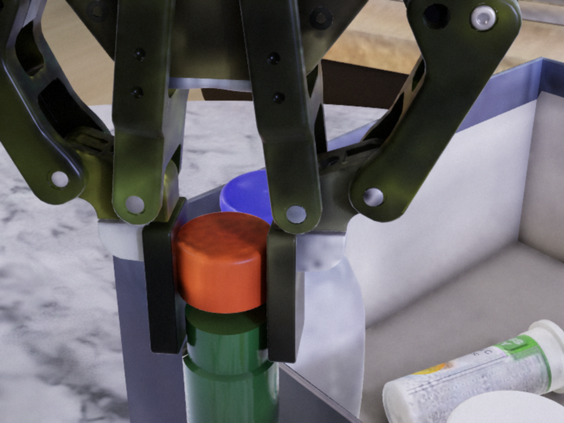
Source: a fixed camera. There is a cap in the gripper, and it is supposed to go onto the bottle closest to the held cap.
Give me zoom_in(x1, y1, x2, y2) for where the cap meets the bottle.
zoom_in(180, 190, 360, 370)
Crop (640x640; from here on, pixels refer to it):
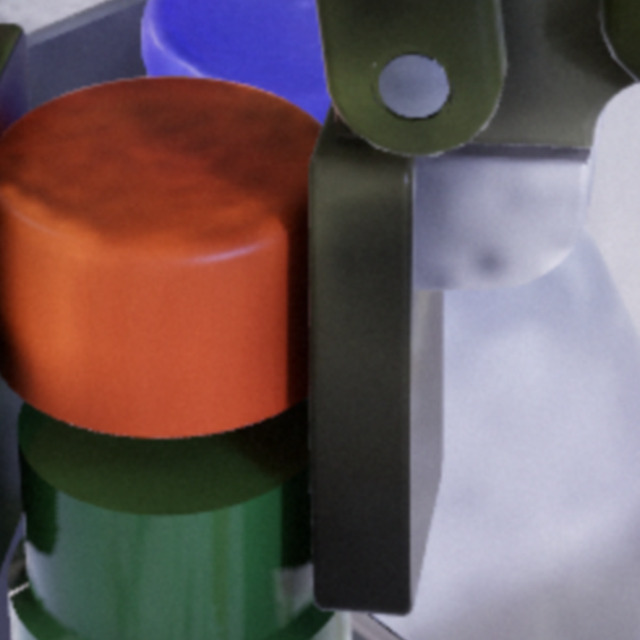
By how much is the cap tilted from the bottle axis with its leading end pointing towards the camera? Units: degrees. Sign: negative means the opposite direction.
2.2
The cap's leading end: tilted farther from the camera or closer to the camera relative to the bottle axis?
Closer
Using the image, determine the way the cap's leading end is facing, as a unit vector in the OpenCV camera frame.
[0.01, 0.87, 0.48]
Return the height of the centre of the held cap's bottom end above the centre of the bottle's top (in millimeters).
6.0
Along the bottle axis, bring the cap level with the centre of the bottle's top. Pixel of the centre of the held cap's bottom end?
(172, 406)
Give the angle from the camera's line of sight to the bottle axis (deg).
53.8
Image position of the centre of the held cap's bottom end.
(169, 339)
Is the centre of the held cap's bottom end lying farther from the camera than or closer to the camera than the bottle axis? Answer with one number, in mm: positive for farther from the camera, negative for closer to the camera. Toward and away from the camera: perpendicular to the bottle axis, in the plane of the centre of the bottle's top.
1.7
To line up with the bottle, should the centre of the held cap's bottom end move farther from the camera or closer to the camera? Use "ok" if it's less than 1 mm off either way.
Closer
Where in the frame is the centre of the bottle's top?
(172, 419)
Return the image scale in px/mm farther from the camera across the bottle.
8.1
